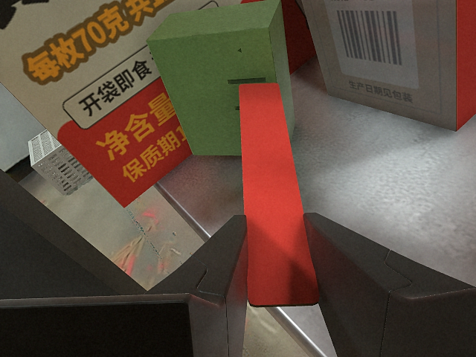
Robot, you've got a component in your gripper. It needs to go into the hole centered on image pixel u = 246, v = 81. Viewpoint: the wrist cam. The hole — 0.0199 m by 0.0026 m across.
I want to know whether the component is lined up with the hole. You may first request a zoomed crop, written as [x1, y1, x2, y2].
[150, 0, 320, 170]
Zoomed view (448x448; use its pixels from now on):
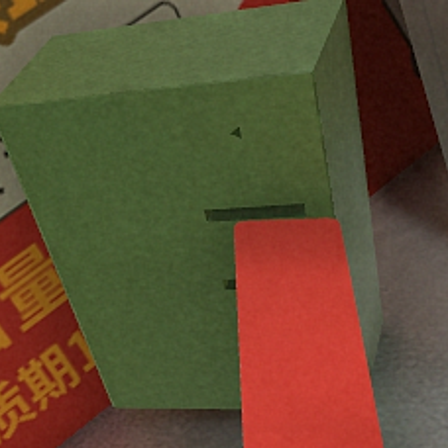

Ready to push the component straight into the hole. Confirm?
No. Swing the component's tail end 14° left and 6° away from the camera, pivoting on its leading end. Twist it 11° counterclockwise, as seen from its tail end. Move the component 6.1 mm left and 5.8 mm away from the camera. Then guide it straight in.

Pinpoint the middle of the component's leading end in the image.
[286, 223]

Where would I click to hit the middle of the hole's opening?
[254, 213]

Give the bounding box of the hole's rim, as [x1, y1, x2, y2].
[203, 203, 306, 222]

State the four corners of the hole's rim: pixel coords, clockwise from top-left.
[203, 210], [304, 203], [306, 216], [207, 222]

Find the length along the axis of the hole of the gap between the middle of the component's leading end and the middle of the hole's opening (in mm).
7.7 mm

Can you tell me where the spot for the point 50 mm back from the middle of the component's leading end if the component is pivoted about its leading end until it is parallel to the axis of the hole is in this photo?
[215, 413]

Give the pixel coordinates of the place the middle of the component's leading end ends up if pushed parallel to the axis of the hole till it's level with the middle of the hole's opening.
[294, 200]

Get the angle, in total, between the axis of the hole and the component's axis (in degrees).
15°

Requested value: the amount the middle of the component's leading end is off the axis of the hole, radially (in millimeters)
8.5 mm
